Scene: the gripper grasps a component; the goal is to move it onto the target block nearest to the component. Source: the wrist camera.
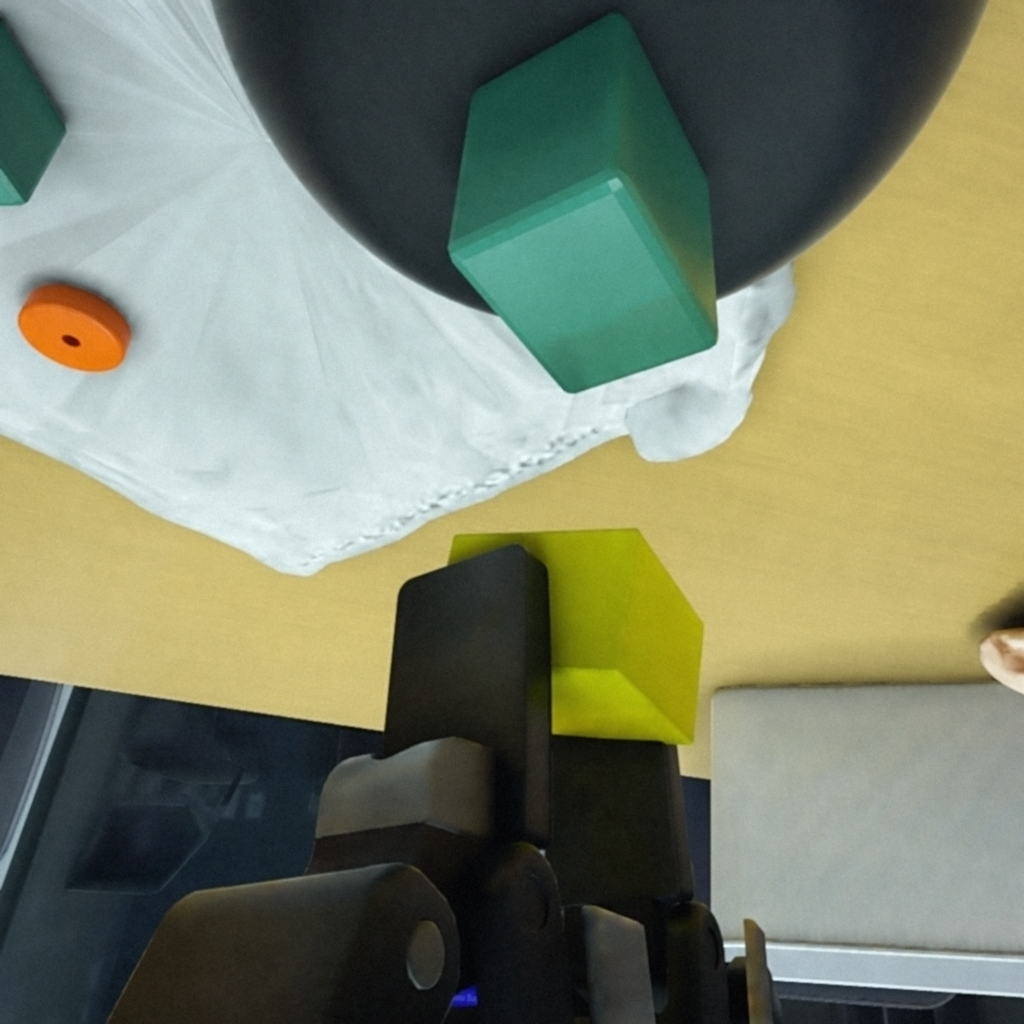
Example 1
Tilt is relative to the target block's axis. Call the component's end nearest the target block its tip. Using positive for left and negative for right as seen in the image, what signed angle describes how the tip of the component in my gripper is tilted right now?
-7°

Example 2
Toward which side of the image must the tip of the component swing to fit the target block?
Left

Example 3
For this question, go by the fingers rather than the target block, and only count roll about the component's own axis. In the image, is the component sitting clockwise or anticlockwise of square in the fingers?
clockwise

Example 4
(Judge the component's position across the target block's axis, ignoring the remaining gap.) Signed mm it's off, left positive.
-1.0 mm

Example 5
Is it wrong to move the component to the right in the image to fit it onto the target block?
Yes

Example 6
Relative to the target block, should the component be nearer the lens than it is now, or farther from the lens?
Nearer

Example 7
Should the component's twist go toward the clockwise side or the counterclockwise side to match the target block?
counterclockwise

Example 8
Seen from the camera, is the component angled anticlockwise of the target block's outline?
No

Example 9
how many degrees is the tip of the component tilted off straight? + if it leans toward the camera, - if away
+4°
